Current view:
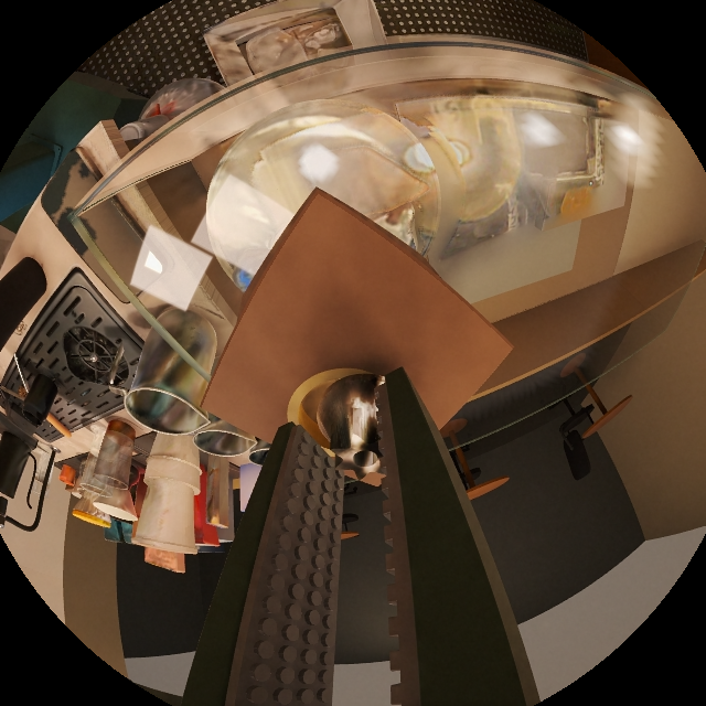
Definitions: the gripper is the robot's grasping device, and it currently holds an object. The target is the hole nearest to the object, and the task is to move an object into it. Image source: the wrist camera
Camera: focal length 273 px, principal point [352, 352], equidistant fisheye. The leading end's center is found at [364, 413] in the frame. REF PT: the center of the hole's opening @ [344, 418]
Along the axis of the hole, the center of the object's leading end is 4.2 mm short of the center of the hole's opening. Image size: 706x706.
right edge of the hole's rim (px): [390, 412]
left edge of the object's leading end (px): [318, 415]
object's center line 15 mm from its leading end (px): [364, 450]
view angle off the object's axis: 38 deg
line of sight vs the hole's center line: 39 deg
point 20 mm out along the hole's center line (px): [348, 466]
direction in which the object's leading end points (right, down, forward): [0.02, -0.43, 0.90]
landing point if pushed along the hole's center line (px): [362, 405]
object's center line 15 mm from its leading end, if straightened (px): [370, 449]

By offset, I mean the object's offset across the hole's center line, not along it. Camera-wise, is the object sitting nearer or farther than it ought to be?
nearer

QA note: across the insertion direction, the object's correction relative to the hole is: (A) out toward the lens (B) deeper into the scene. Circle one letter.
B

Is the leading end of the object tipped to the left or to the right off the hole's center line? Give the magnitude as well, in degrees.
right, 5 deg

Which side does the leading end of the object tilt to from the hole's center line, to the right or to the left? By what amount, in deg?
right, 5 deg

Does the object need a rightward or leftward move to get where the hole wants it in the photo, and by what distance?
Leftward, 6.0 mm
